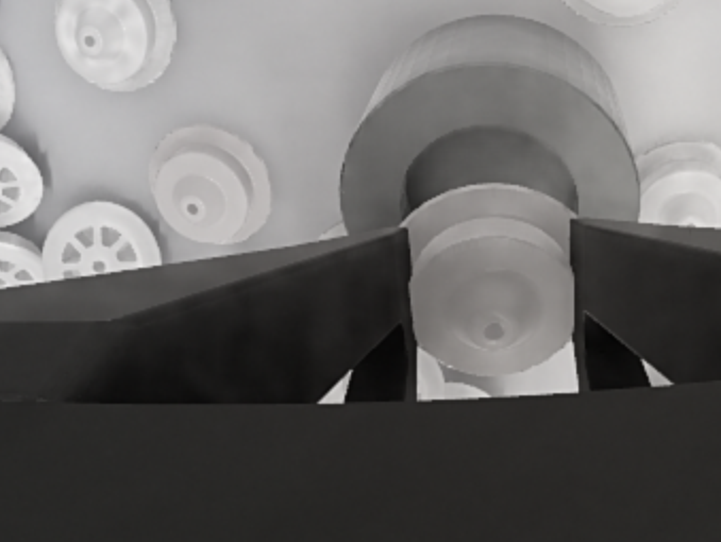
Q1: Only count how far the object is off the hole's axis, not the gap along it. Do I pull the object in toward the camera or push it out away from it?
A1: Push it out away from the camera, 6.3 mm.
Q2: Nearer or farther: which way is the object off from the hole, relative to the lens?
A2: Nearer
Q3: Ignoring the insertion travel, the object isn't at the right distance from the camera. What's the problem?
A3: It's too close to the camera.
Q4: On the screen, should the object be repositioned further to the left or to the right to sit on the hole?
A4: It should be repositioned further to the left.
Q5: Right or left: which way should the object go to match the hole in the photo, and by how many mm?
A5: Left, 1.4 mm
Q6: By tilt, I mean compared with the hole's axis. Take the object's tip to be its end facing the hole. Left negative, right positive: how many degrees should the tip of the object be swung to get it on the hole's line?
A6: 3°
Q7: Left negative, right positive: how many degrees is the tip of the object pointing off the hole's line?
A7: -3°
